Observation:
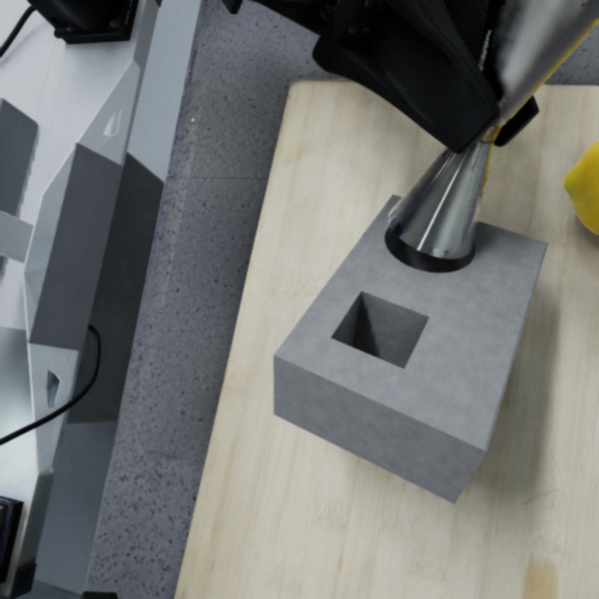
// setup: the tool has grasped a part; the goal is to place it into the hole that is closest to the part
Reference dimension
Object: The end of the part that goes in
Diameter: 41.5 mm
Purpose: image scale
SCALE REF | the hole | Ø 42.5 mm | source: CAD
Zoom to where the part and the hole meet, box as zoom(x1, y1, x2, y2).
zoom(170, 10, 530, 370)
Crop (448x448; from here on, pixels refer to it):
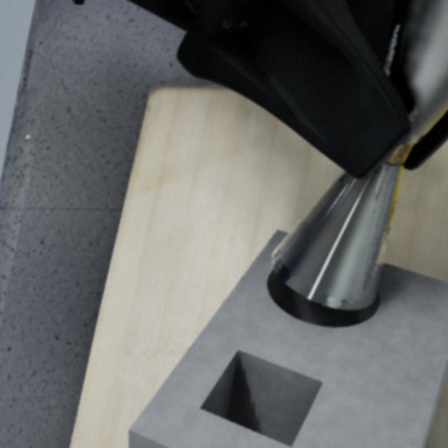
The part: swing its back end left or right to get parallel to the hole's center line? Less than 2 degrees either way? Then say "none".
Left
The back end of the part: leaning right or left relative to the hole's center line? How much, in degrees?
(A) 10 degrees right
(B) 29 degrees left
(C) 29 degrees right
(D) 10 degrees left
A
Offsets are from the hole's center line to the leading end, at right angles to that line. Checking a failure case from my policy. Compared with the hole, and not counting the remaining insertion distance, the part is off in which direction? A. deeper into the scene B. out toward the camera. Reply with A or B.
A
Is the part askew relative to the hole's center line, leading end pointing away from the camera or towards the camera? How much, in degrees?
6 degrees towards
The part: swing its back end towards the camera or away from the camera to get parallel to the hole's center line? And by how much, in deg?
6 degrees towards
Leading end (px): [323, 274]
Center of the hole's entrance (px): [323, 289]
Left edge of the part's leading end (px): [272, 253]
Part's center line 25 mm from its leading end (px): [352, 216]
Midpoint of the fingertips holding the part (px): [413, 151]
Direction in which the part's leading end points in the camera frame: [-0.23, 0.71, 0.66]
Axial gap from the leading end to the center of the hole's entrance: 5.8 mm
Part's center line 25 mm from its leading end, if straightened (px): [339, 216]
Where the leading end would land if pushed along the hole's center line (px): [320, 286]
